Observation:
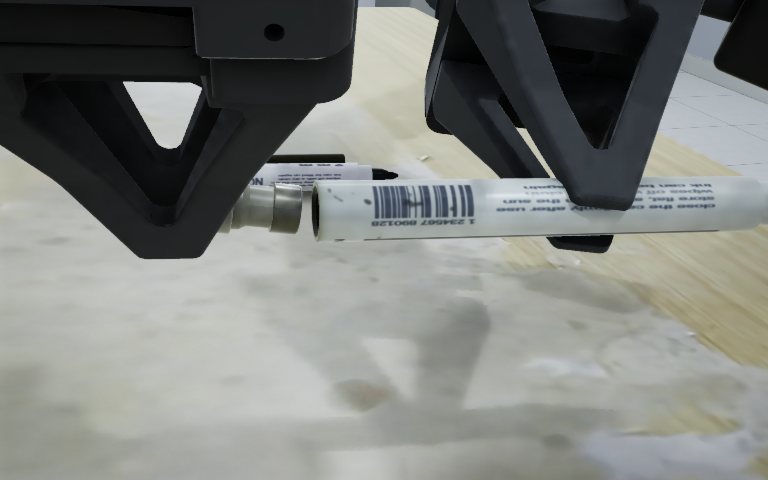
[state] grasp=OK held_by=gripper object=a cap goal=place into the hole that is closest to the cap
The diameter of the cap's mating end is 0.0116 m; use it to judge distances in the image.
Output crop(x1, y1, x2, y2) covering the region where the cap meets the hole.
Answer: crop(230, 140, 380, 290)
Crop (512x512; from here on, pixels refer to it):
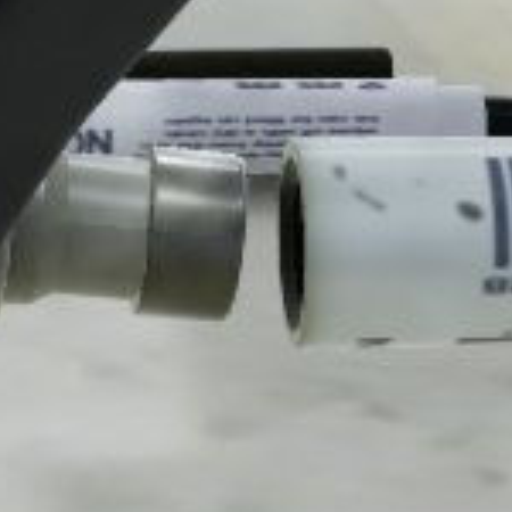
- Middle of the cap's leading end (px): (233, 240)
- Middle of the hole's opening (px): (291, 244)
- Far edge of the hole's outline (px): (279, 244)
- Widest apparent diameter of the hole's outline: 175 px
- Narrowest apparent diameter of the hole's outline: 24 px
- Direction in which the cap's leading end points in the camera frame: [0.97, 0.09, 0.24]
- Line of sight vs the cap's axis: 82°
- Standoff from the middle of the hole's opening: 4 mm
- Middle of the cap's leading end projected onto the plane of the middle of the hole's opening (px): (292, 239)
